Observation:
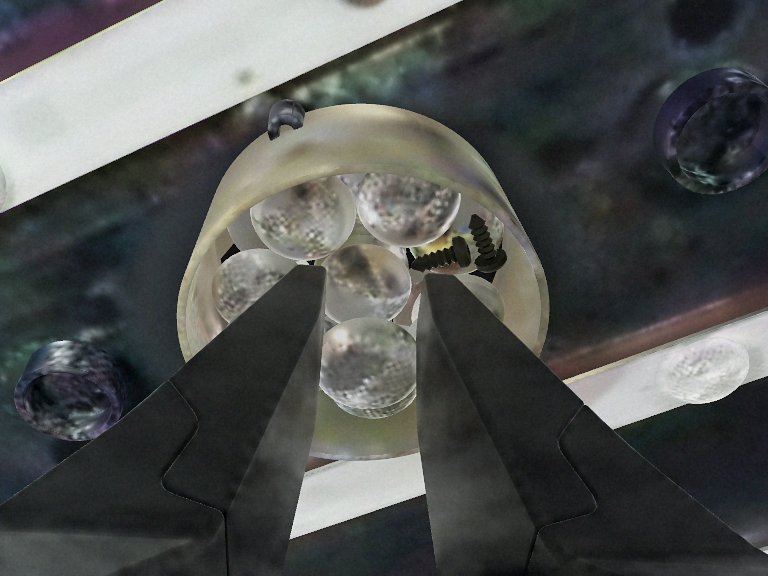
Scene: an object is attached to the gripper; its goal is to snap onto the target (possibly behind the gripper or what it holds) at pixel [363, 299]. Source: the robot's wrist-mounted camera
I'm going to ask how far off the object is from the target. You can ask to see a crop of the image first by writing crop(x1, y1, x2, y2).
crop(260, 200, 460, 400)
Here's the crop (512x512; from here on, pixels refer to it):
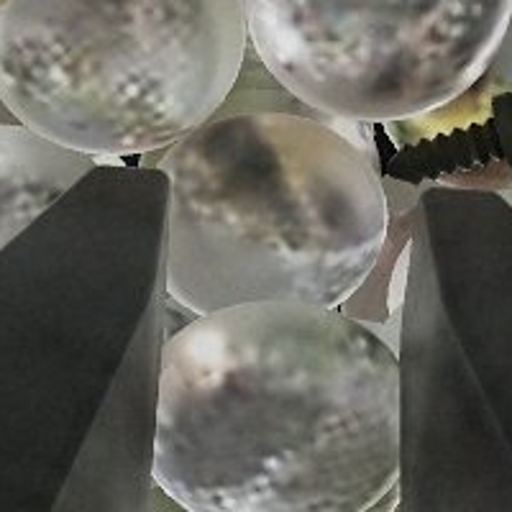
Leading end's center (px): [276, 410]
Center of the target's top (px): [264, 255]
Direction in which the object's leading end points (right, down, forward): [-0.01, -0.56, 0.83]
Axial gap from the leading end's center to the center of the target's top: 14 mm
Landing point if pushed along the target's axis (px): [266, 261]
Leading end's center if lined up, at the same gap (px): [274, 403]

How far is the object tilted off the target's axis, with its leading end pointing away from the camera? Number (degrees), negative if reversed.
0.8

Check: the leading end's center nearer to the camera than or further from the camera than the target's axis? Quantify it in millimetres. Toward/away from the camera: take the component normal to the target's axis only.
0 mm

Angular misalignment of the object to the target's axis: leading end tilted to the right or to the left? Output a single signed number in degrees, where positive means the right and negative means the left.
3.2
